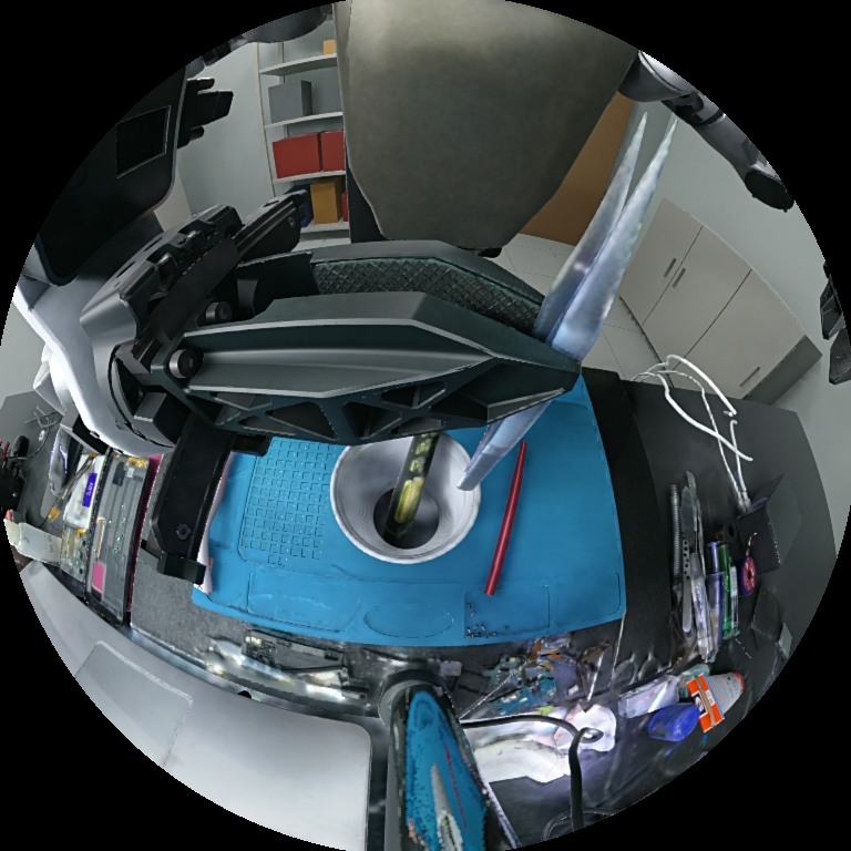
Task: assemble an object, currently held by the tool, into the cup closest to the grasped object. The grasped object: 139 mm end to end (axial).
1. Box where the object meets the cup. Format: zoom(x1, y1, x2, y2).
zoom(180, 290, 650, 760)
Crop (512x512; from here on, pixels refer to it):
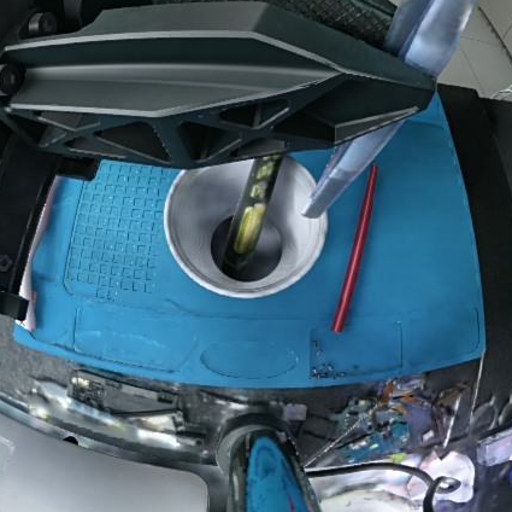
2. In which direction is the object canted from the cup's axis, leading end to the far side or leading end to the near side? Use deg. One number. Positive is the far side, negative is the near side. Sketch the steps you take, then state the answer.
If it were straight, the object would be seen about 21° from end-on
It's seen about 21° from end-on
Its top leans 21 - 21 = 0°
So: 0
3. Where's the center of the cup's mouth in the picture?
(245, 213)
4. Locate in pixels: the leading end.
(310, 217)
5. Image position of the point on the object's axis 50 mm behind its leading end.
(346, 162)
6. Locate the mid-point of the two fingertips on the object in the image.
(425, 57)
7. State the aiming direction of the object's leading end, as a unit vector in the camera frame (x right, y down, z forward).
[-0.09, 0.50, 0.86]
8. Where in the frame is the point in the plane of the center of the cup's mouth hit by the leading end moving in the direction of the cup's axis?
(309, 218)
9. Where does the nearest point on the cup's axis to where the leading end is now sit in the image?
(245, 212)
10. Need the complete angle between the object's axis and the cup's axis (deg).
1 deg
